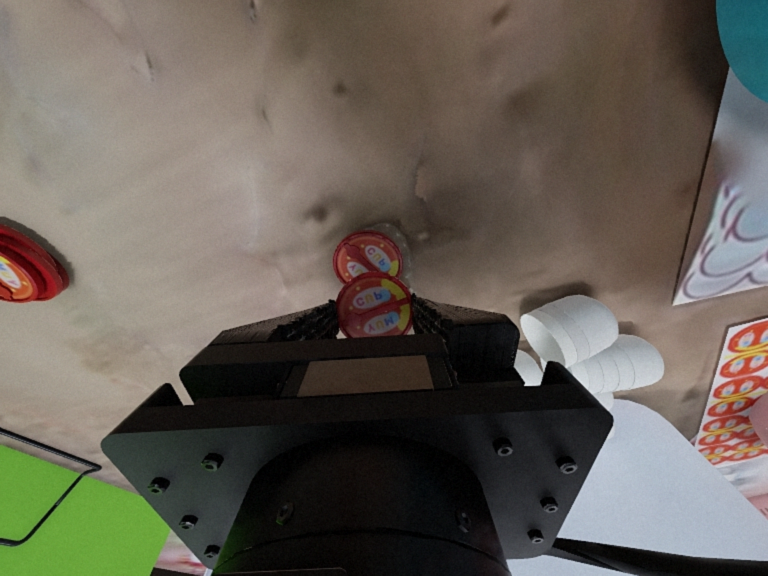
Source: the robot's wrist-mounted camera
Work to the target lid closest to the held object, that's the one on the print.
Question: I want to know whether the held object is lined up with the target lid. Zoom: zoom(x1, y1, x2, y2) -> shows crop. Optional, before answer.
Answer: zoom(270, 190, 460, 380)
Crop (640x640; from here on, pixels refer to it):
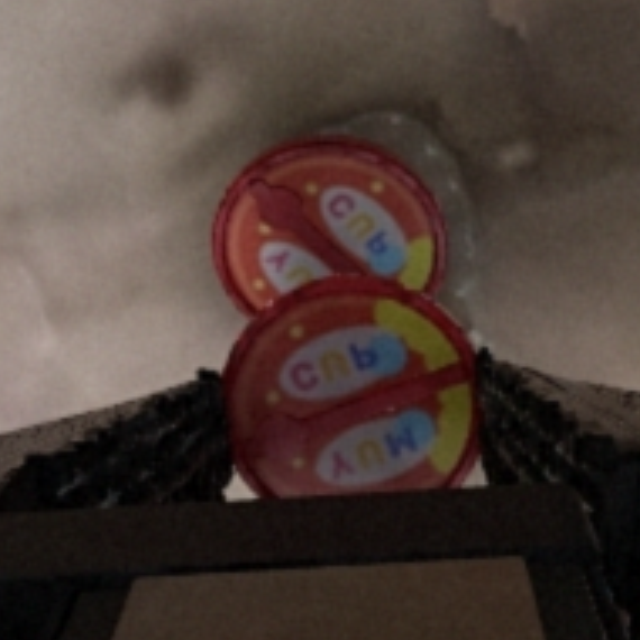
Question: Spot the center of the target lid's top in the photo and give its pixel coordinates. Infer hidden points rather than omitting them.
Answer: (330, 256)
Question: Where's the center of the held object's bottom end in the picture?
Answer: (354, 405)
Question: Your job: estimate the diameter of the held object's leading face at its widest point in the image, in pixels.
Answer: 265
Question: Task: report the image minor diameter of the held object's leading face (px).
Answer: 251
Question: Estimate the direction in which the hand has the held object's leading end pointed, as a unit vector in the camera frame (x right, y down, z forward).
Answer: [0.00, -0.22, 0.98]
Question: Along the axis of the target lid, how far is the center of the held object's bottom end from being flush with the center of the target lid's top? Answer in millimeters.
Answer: 31.6 mm
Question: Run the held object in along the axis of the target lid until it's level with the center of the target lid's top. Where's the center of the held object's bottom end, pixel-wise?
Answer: (357, 315)
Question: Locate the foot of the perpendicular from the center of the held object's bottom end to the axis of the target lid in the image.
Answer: (322, 340)
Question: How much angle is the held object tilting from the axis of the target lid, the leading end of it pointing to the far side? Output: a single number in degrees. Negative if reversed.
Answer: 21
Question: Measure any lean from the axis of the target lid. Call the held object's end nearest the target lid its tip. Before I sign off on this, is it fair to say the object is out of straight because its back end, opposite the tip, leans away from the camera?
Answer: No
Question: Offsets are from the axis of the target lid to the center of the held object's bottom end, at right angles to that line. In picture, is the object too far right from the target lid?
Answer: Yes
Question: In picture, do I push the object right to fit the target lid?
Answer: No
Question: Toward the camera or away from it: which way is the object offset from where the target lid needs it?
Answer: Away
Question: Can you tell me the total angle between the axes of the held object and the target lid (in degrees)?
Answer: 21
